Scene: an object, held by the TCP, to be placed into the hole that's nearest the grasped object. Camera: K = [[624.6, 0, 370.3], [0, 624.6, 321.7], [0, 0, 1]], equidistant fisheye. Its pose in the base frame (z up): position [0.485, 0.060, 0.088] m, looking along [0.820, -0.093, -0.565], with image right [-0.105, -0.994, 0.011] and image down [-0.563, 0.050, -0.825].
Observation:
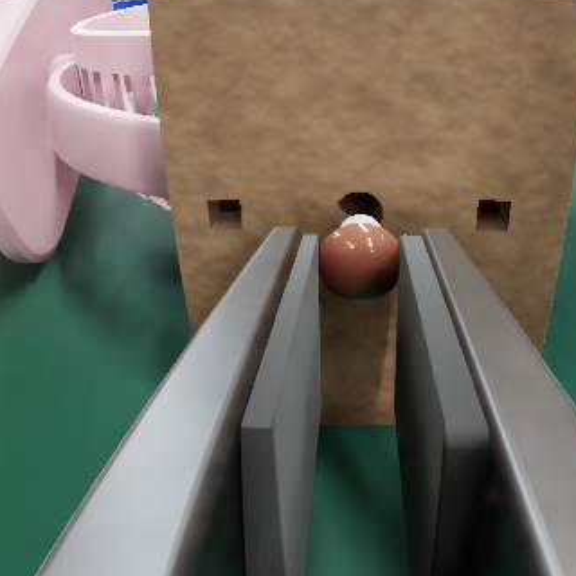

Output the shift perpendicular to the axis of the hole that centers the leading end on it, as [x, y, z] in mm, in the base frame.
[0.0, 0.3, 1.5]
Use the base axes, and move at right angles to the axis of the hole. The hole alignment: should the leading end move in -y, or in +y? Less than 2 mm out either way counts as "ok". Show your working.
Move right ≈ -0.3 mm, along [-0.10, -1.00, -0.01]
Move away from the camera ≈ -1.5 mm, along [0.00, 0.01, -1.00]
y: -0.3 × -1.0 + -1.5 × 0.01 = 0.3 mm
So: ok
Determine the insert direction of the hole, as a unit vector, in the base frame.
[1.00, -0.10, 0.00]
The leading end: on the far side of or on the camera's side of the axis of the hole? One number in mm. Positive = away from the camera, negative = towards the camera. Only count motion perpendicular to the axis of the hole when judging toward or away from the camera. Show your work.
Leading end at x=360, y=234, hole at x=358, y=213
Gap along the axis ≈ 4.3 mm
Pushed straight in, it lands at x=360, y=222
Its miss has a component of 8.5 px away from the camera
Scale that way ≈ 5.63 px/mm
Offset = 8.5 / 5.63 = 1.5 mm
So: 1.5
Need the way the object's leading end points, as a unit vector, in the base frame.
[1.00, -0.09, 0.00]
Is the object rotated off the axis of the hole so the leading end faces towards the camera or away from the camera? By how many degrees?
0°
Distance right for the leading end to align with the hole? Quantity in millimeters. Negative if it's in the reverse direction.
-0.3
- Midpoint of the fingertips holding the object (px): x=360, y=325
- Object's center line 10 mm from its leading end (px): x=360, y=265
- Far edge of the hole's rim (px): x=358, y=235
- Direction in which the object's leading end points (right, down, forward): [-0.01, -0.57, 0.82]
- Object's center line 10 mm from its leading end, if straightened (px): x=360, y=265
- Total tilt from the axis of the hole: 0°
